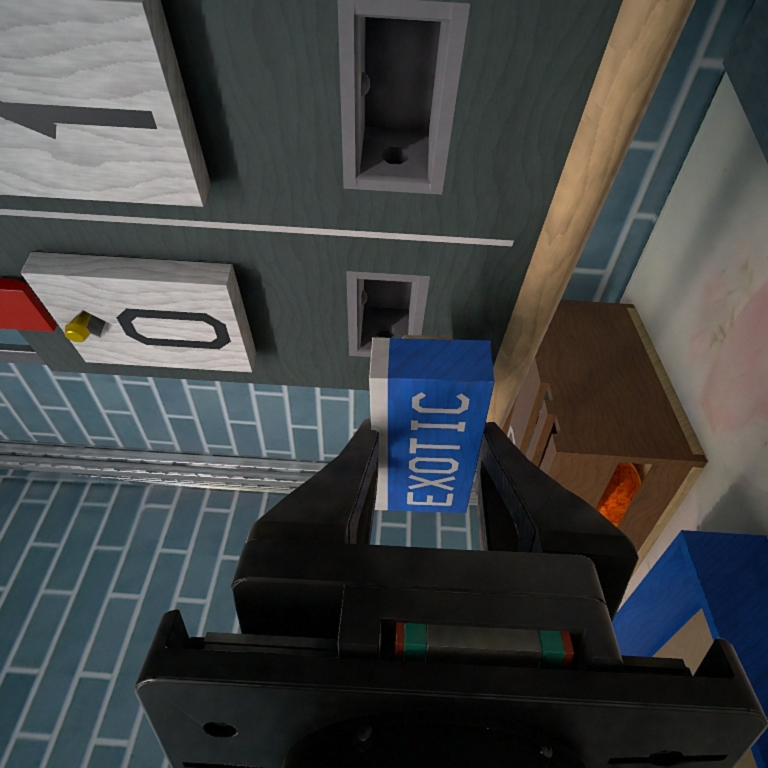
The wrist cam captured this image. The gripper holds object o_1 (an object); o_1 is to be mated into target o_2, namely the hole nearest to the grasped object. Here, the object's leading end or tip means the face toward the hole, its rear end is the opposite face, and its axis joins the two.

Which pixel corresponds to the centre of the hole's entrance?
(385, 319)
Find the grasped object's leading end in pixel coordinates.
(424, 372)
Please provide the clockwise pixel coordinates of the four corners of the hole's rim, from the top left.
(357, 279), (417, 283), (408, 353), (358, 350)
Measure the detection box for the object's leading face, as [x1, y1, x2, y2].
[401, 333, 451, 405]
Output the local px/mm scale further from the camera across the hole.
1.7
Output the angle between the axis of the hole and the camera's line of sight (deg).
52
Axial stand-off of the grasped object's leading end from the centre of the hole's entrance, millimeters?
19.3 mm
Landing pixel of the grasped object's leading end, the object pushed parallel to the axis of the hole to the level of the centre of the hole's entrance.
(425, 329)
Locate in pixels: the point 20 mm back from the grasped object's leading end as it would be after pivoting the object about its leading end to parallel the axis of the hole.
(424, 421)
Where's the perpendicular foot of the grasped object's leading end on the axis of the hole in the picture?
(382, 362)
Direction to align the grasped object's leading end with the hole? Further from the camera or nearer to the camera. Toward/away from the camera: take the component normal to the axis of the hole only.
Nearer
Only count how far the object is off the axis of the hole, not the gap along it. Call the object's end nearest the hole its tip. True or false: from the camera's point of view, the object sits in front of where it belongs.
False
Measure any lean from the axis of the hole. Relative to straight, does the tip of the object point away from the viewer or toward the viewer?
away
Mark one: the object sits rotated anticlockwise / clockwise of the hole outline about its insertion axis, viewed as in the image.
anticlockwise
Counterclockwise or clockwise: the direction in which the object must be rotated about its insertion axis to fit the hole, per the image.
clockwise
